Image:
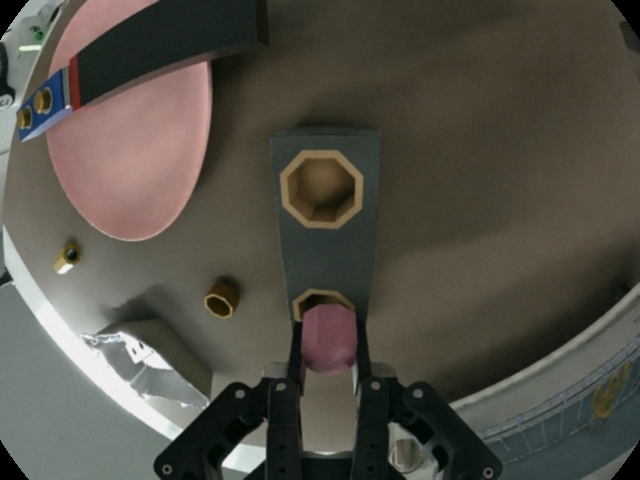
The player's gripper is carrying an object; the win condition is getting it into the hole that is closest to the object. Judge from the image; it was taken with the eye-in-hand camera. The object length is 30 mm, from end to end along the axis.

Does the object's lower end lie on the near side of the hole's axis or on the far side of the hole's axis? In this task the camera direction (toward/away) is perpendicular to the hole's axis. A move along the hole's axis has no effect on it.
Near side
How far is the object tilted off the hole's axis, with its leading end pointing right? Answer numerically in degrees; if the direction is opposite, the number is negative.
-8.0
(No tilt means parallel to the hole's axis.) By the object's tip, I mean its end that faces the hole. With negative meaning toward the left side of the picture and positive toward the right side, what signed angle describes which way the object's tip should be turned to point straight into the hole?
+8.0°
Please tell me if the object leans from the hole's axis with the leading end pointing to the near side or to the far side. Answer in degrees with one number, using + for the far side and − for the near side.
-9.3
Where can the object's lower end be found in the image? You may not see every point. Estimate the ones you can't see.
[329, 318]
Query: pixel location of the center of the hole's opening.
[323, 313]
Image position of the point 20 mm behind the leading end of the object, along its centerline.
[329, 350]
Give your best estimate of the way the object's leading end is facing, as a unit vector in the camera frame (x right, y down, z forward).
[0.03, -0.64, 0.77]
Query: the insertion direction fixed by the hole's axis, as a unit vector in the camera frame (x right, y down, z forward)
[0.15, -0.49, 0.86]
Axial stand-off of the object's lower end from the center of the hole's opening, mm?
5.9 mm
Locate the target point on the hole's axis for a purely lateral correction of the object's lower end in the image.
[322, 320]
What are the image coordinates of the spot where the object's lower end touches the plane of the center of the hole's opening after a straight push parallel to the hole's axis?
[330, 311]
